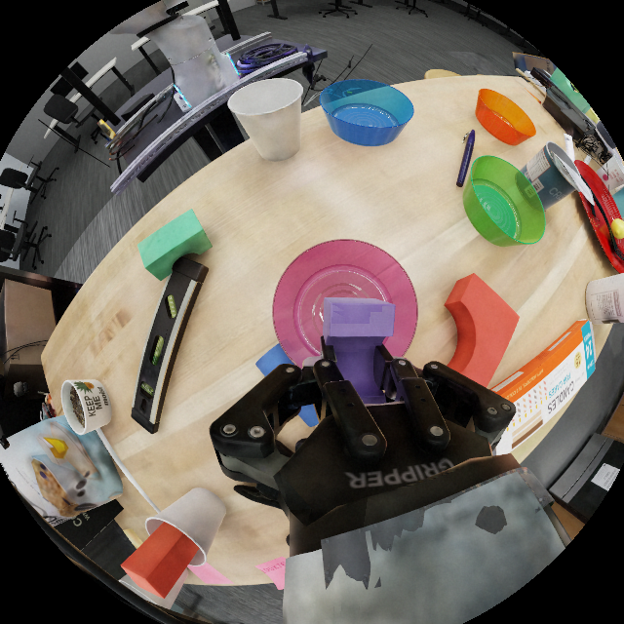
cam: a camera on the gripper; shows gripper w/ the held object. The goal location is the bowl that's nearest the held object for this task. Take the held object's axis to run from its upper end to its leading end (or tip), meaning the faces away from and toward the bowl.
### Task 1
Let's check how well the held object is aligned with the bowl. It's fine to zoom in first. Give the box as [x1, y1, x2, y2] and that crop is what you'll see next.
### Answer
[110, 140, 460, 490]
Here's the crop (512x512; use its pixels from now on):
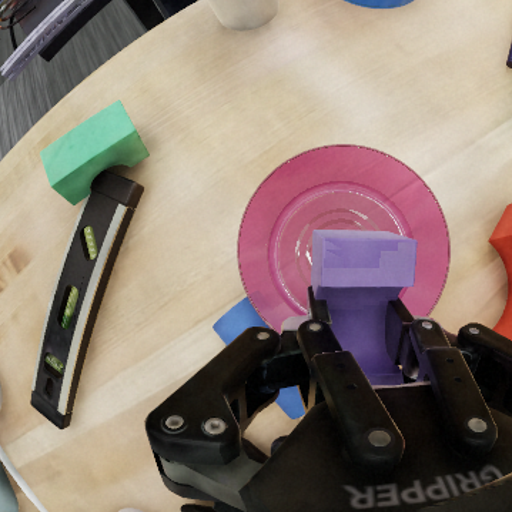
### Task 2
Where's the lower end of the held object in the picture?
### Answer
[347, 305]
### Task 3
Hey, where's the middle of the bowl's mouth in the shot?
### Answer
[345, 247]
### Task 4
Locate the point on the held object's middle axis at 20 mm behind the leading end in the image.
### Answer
[355, 318]
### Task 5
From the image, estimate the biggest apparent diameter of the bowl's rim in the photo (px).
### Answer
211
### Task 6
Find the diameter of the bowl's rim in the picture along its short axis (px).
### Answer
207
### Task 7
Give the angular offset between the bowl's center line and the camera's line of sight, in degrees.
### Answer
6.8
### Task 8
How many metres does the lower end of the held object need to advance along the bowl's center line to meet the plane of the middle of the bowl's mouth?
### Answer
Unclear from nearly end-on: roughly 0.0040 to 0.0240 m. A look from the side would help.
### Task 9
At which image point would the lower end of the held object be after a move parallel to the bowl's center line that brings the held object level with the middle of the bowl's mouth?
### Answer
[345, 304]
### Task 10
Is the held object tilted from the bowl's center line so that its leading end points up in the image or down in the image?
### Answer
Up
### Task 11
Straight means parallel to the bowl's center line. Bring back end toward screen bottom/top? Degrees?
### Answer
Toward screen top, 13.5°
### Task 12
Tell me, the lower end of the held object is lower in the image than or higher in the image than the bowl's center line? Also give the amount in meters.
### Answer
0.0303 m lower
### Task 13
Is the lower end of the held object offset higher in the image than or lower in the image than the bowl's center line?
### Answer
Lower
